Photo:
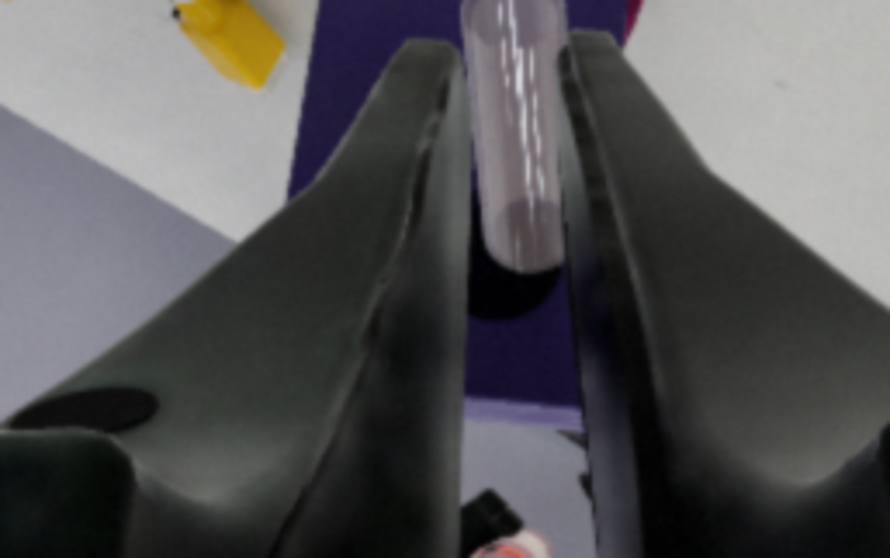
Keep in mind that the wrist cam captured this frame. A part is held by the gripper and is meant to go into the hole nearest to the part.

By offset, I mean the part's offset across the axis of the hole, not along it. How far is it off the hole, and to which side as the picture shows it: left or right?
3.7 mm to the right

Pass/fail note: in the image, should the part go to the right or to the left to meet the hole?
To the left

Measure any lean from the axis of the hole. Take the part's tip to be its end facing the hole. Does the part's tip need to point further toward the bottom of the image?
No

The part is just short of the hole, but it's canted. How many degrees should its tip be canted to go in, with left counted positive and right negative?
+3°

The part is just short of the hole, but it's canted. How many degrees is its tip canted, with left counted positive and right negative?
-3°

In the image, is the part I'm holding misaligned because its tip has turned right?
Yes

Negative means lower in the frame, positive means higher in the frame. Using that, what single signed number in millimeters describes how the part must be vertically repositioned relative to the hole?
-1.0 mm

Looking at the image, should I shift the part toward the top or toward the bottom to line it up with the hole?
Shift it toward the bottom of the image.
